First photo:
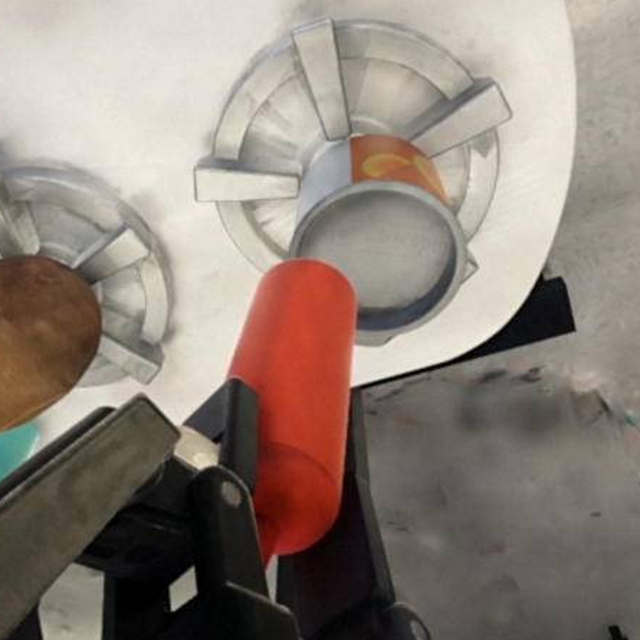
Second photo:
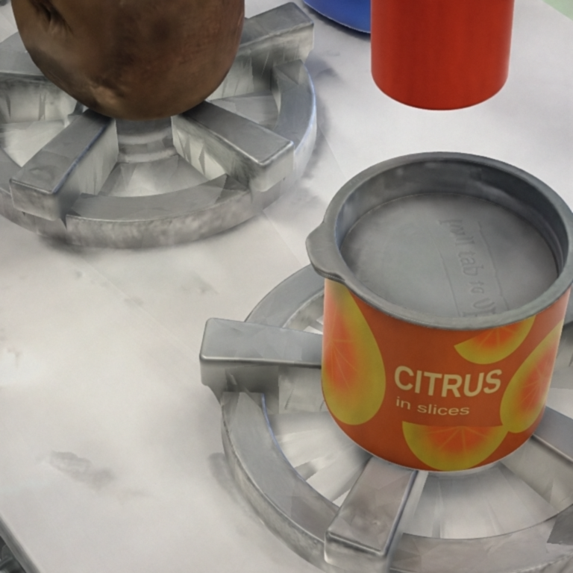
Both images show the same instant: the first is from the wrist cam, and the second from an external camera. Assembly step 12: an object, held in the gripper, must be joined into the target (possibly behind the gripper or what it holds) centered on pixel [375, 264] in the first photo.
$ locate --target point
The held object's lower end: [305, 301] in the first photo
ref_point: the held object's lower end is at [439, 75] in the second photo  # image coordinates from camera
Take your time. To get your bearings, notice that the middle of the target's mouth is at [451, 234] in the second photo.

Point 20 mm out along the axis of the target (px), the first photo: [379, 292]
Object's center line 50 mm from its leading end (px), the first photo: [284, 399]
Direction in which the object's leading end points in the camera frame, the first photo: [0.18, -0.56, 0.81]
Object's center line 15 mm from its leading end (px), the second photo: [441, 22]
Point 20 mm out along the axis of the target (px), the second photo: [458, 175]
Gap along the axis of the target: 3.11 cm
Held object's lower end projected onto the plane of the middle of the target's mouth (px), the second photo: [430, 169]
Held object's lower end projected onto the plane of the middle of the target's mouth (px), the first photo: [307, 257]
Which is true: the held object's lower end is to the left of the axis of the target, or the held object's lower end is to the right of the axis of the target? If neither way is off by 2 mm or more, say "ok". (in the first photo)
Left
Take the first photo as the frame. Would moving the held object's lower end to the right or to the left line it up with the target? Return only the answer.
Right
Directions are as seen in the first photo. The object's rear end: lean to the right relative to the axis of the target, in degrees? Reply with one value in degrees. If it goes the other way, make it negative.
-5
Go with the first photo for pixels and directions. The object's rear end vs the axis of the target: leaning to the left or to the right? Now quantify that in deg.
Left, 5°
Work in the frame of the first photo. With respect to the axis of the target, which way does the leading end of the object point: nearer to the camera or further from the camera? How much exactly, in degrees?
Nearer, 1°
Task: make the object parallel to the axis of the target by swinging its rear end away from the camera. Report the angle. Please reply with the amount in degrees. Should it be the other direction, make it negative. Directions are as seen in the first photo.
-1
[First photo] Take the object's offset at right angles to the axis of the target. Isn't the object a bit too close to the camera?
Yes
